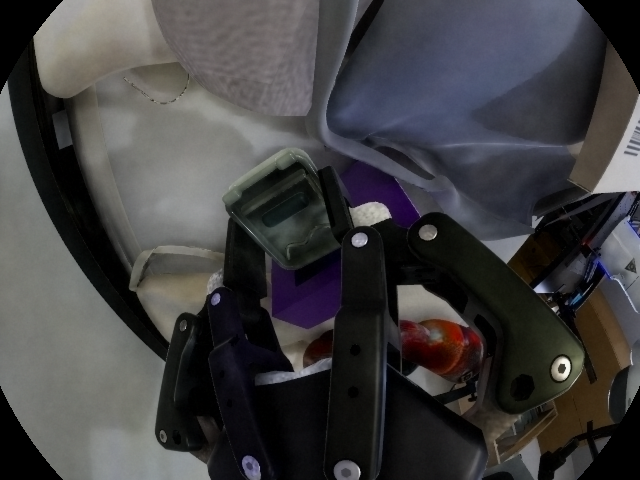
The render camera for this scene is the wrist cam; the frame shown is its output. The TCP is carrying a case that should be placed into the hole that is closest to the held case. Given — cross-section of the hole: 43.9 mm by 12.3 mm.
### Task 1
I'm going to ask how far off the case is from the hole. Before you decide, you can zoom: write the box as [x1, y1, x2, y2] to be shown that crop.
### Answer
[160, 140, 390, 370]
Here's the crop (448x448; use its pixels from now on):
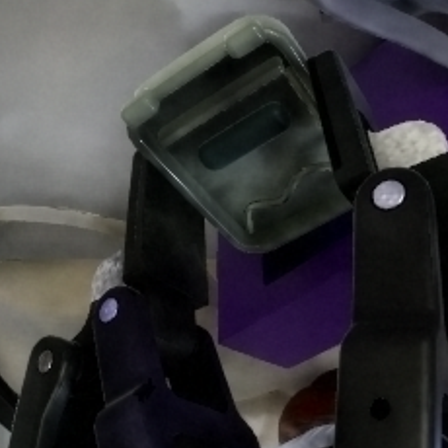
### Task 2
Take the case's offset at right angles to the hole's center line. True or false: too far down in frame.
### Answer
False
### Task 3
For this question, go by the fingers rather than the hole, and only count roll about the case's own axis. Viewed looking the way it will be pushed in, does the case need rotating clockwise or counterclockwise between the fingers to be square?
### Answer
clockwise
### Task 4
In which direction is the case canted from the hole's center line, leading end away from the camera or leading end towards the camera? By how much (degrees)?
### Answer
Away, 3°
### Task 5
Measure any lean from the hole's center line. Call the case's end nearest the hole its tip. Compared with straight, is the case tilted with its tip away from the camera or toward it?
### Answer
It's tilted with its tip away from the camera.
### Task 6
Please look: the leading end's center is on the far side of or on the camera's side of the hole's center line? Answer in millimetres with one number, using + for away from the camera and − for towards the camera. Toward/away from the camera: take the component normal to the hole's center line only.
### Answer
1.8
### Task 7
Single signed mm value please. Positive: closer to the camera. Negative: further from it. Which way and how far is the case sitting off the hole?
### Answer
-1.8
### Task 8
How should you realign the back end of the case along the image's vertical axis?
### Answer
Tilt it down
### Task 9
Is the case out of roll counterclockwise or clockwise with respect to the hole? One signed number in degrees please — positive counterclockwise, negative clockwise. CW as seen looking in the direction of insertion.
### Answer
6
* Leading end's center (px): x=314, y=216
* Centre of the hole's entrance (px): x=318, y=234
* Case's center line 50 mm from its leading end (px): x=205, y=77
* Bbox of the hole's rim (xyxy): [261, 175, 387, 287]
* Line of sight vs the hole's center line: 50°
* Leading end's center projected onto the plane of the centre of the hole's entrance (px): x=321, y=221
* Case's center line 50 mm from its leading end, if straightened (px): x=167, y=114
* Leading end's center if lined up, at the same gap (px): x=310, y=229
